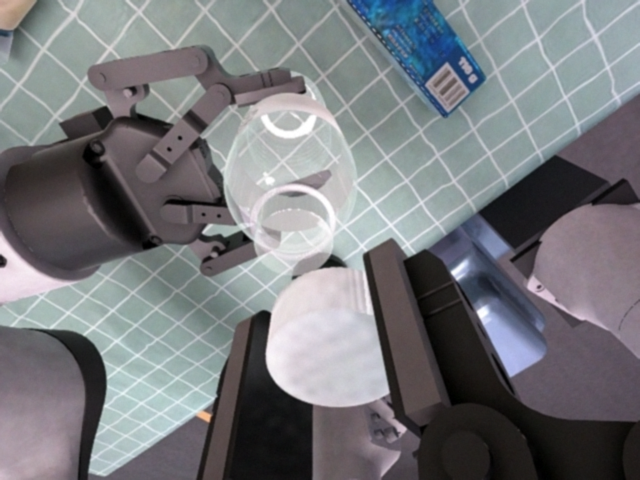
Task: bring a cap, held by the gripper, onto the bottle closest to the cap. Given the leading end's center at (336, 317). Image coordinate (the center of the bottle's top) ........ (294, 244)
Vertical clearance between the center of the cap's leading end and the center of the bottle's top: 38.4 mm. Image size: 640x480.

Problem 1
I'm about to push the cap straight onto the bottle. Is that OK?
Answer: No. Swing the cap's rear end 5 deg to the right, pivoting on its leading end. Move the cap 10 mm to the left and 3 mm further from the camera. Then guide it straight on.
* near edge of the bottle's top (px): (289, 208)
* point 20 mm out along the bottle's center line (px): (295, 281)
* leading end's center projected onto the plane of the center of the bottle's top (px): (323, 234)
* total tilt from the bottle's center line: 6 deg
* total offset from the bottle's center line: 10 mm
